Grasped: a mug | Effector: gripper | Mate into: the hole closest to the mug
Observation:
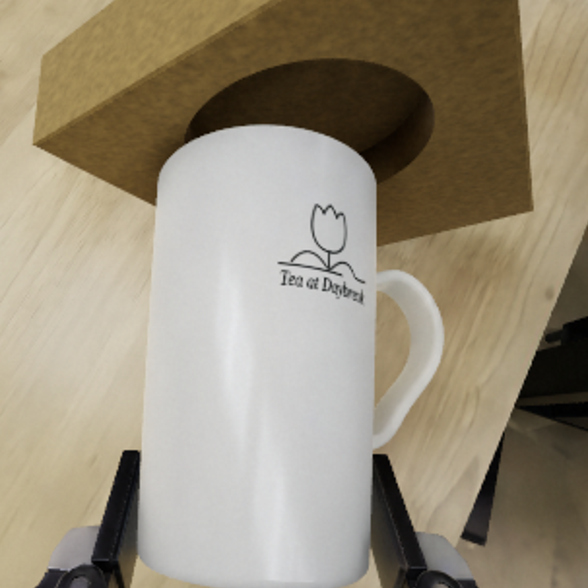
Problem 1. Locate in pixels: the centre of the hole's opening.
(304, 150)

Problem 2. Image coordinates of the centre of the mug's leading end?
(265, 196)

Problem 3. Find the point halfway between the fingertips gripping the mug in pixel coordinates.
(254, 449)

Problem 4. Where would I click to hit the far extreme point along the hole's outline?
(303, 204)

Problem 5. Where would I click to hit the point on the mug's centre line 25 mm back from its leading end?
(263, 252)

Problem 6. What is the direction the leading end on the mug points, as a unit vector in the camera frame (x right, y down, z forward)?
[0.05, -0.94, 0.35]

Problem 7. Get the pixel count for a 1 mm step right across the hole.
2.8

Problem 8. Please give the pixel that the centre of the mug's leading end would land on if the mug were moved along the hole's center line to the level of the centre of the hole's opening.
(264, 177)

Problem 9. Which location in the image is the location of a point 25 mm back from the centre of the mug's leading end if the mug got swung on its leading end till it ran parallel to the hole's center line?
(268, 254)

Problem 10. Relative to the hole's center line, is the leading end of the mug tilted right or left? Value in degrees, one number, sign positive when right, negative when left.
4.1

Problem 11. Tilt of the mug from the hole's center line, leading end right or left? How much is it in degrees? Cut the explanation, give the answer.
4.1° right

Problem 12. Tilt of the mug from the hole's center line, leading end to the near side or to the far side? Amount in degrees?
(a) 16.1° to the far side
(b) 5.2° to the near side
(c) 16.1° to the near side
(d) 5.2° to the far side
d

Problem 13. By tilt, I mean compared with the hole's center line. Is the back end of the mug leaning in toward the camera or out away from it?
toward

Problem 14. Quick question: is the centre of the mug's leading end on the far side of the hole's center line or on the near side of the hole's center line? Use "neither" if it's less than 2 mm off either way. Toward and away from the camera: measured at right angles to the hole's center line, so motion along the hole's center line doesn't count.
far side

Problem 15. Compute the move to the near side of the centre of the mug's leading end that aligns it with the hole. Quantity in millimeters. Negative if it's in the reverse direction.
15.8
